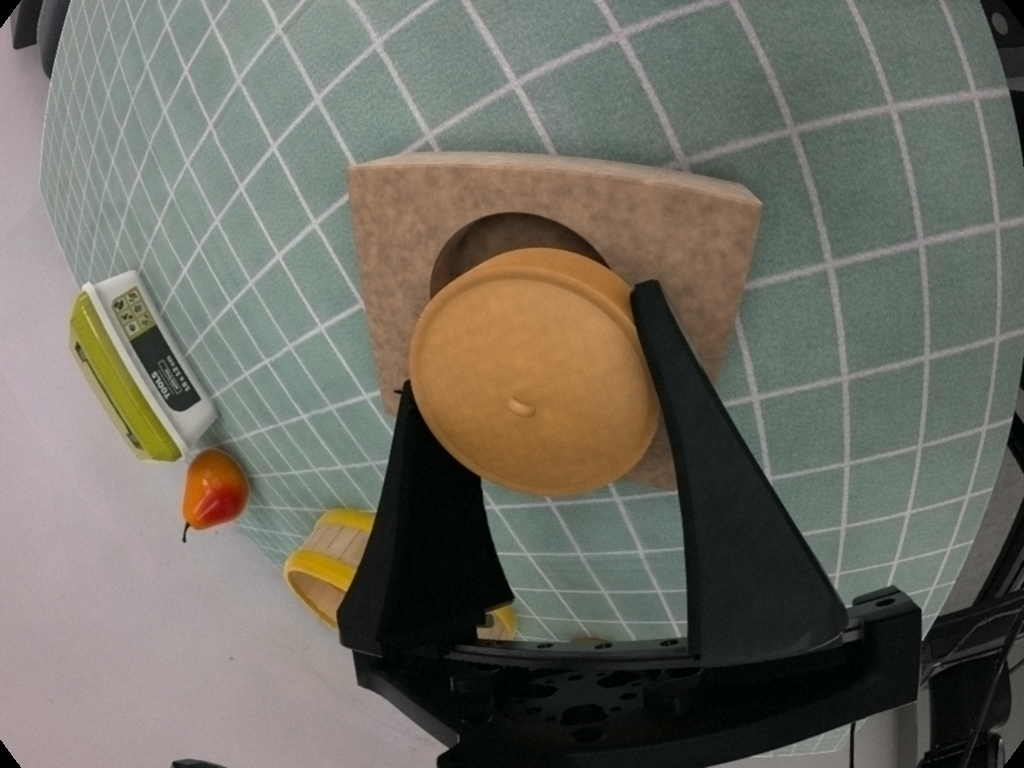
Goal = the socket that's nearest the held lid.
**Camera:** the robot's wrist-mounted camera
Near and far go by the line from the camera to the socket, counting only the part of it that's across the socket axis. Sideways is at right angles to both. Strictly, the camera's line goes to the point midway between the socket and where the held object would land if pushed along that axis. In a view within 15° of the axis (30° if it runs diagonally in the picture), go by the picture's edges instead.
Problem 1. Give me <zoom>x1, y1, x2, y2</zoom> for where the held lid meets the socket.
<zoom>300, 30, 810, 540</zoom>
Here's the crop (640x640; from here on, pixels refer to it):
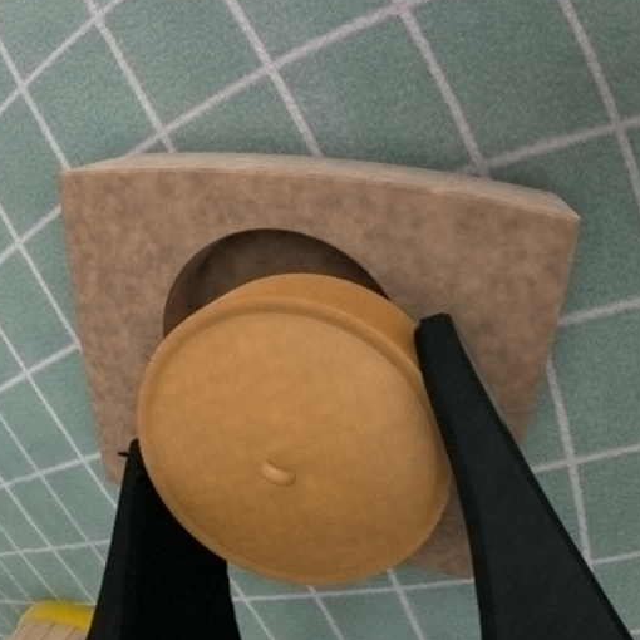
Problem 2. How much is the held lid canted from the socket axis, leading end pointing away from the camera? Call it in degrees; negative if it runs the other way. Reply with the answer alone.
6
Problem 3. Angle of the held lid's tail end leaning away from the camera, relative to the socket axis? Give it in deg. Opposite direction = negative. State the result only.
-6
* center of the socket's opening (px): (277, 357)
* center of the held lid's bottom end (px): (307, 419)
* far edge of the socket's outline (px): (225, 439)
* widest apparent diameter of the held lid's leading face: 289 px
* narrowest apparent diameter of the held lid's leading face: 253 px
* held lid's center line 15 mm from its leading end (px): (287, 454)
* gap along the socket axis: 18.1 mm
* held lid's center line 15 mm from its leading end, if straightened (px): (283, 460)
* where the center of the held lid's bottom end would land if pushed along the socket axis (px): (329, 380)
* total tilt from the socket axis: 6°
